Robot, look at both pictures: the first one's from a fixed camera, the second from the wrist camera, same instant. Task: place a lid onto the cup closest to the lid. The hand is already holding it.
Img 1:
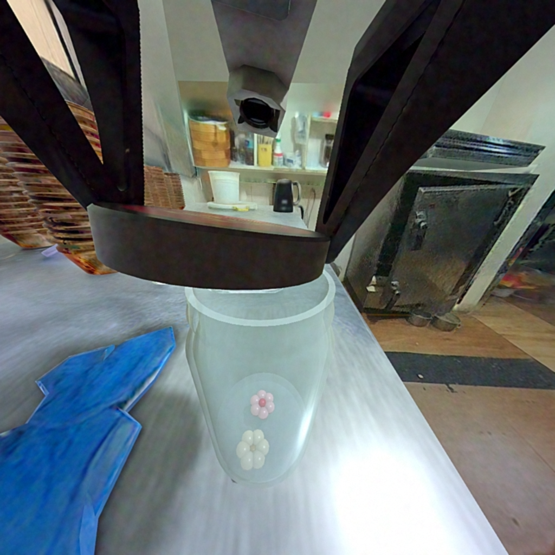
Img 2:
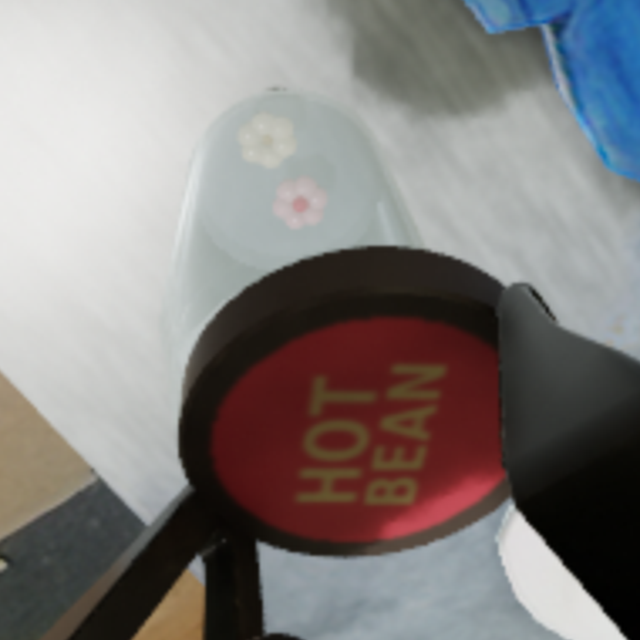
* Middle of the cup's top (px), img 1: [262, 276]
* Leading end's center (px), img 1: [229, 251]
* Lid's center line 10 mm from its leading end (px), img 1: [230, 224]
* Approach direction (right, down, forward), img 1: [-0.04, 0.88, 0.46]
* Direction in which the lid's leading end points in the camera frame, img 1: [-0.15, 0.93, 0.32]
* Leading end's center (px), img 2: [365, 391]
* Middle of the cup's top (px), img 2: [313, 396]
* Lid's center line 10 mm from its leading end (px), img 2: [371, 432]
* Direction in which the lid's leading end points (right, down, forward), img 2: [-0.11, -0.47, 0.88]
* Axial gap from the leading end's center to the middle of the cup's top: 11.3 mm
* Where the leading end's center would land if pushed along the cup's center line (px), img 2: [358, 358]
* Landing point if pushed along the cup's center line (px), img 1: [231, 277]
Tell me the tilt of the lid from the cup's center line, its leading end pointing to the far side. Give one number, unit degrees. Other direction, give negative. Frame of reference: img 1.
-7
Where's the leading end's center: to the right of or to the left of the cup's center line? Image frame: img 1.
Left
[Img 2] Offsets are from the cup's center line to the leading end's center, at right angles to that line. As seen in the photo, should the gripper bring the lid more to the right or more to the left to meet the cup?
It should bring it more to the left.
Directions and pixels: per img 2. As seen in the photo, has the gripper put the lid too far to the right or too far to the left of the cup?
It has put it too far to the right.
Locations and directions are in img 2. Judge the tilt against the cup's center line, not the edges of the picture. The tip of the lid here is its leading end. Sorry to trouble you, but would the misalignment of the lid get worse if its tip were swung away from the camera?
No
